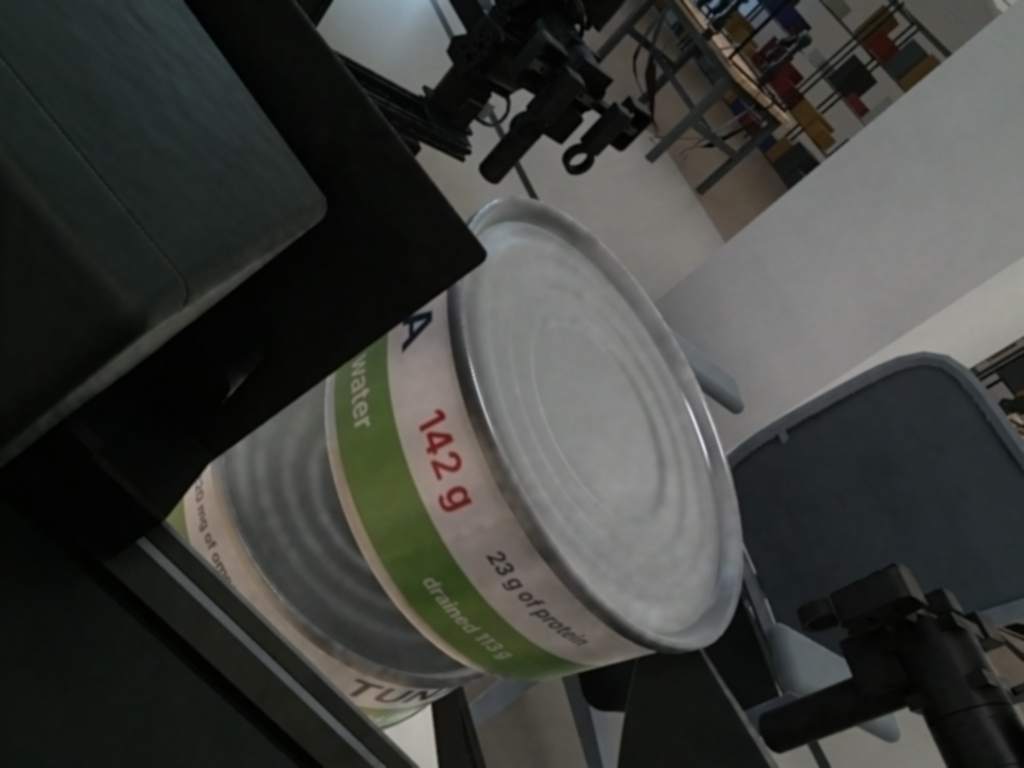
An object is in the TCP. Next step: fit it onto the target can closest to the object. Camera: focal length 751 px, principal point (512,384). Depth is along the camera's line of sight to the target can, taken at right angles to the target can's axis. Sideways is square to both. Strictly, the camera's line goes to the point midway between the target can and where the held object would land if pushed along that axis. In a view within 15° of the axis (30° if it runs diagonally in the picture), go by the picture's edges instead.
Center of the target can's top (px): (407,486)
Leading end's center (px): (481,471)
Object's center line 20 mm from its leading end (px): (558,435)
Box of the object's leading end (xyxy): [319, 295, 597, 678]
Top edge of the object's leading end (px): (380,299)
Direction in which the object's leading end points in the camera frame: [-0.76, 0.40, 0.51]
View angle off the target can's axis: 48°
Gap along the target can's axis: 19.1 mm
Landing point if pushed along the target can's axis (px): (426,515)
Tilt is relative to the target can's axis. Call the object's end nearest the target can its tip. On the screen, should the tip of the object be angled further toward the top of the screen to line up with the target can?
No
